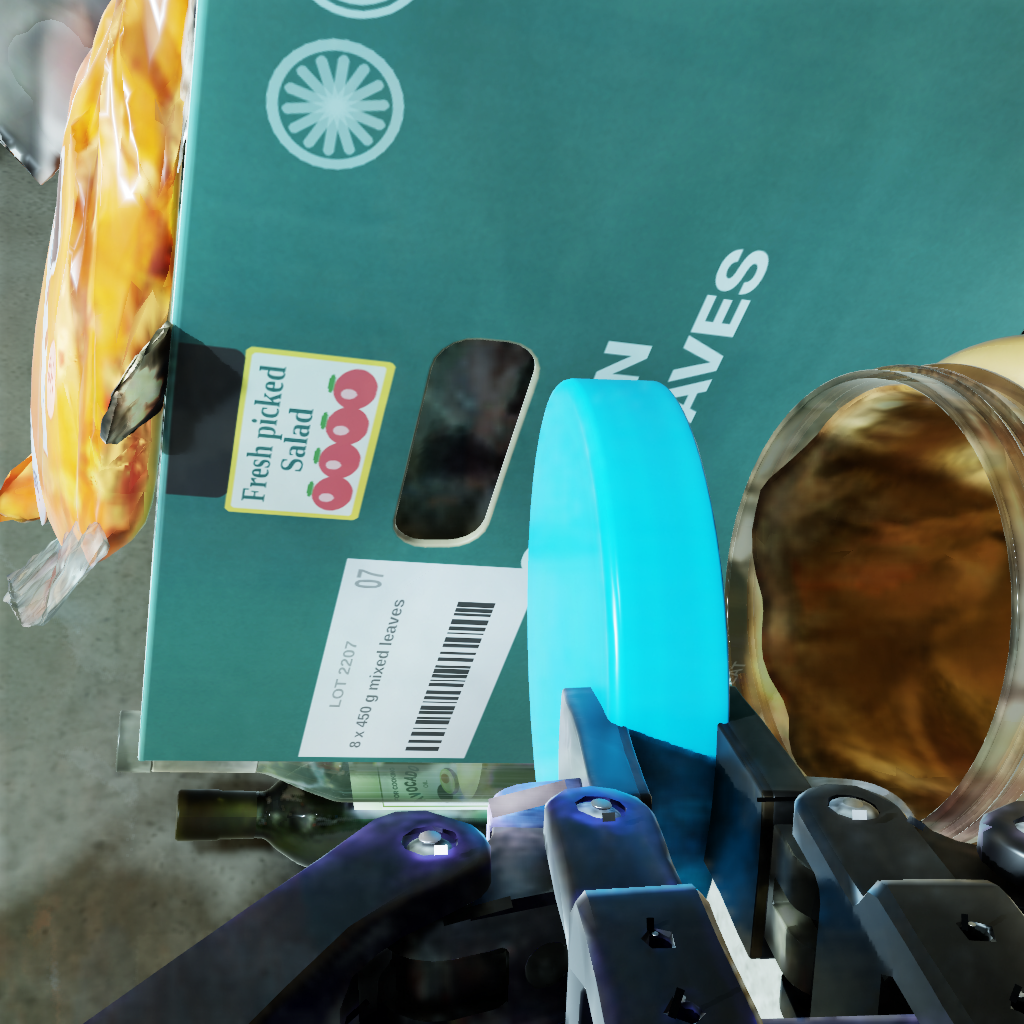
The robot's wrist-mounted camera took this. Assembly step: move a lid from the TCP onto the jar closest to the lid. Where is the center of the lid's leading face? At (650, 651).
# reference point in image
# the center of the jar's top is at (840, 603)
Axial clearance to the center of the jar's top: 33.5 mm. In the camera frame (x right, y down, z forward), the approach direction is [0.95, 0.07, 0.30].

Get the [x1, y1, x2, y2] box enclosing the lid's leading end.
[600, 382, 730, 937]
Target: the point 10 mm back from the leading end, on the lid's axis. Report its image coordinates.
(593, 652)
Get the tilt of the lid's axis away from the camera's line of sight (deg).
77°
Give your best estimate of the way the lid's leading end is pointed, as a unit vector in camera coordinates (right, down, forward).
[0.99, -0.01, 0.10]
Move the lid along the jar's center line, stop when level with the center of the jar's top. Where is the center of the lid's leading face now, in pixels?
(817, 657)
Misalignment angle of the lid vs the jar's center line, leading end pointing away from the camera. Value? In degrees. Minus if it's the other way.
-12
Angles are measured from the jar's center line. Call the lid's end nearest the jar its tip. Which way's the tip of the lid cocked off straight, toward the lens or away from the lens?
Toward
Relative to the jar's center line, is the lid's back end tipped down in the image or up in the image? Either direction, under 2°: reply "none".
down
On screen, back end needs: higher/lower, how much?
Higher, 4°
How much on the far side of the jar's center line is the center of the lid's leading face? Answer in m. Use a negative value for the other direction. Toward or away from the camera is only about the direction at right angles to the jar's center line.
0.0072
